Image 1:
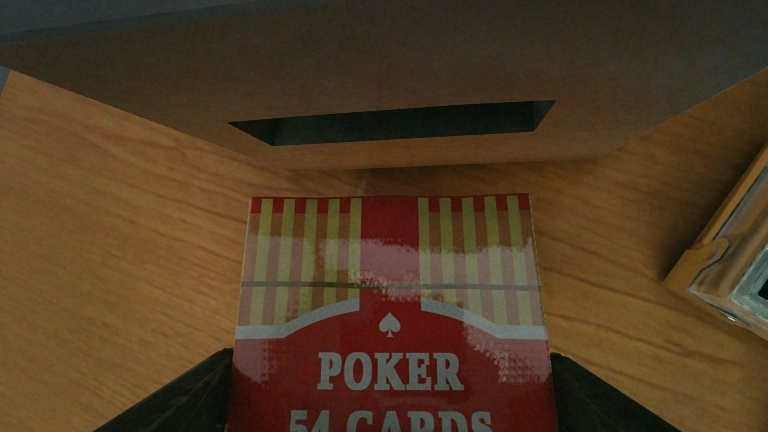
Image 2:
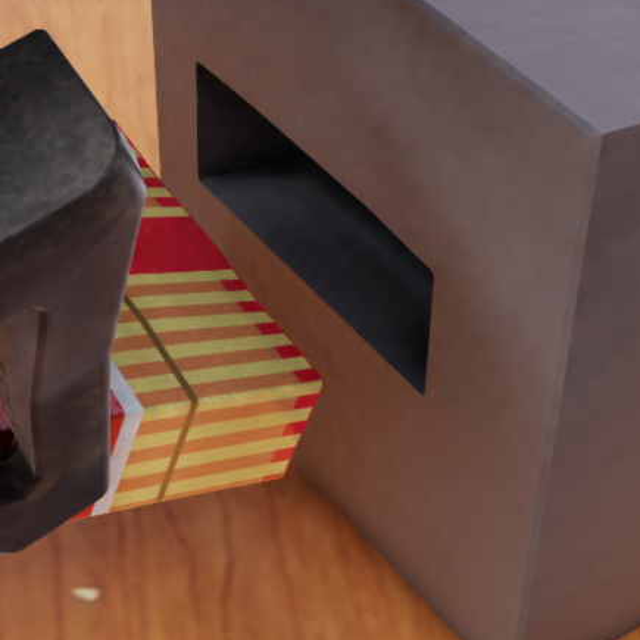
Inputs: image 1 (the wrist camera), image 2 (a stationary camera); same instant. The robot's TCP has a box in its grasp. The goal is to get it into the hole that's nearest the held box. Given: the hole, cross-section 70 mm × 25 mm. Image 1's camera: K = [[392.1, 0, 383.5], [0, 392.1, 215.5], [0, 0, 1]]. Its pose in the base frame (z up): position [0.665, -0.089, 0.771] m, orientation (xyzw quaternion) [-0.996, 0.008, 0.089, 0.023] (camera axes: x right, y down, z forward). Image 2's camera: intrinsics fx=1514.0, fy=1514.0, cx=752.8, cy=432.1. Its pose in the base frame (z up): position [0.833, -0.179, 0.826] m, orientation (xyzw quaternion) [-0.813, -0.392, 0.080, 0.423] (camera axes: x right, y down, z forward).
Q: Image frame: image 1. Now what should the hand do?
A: Tilt the box's tail end 15° farther from the camera, pivoting on its leading end. Roll it 9° counterclockwise, as seen from its tail end. Shift the box 9 mm closer to the camera. Then guide it straight in.
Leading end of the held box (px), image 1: [389, 207]
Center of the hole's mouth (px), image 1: [387, 126]
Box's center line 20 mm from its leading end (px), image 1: [389, 285]
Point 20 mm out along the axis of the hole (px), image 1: [388, 211]
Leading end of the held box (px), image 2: [198, 291]
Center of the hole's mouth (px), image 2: [305, 219]
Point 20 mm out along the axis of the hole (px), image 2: [190, 251]
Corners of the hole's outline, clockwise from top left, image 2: [194, 53], [435, 267], [424, 397], [198, 180]
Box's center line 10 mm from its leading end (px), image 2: [140, 296]
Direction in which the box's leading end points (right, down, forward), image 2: [0.61, -0.15, 0.78]
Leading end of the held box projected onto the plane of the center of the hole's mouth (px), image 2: [299, 261]
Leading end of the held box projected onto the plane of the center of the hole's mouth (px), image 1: [388, 136]
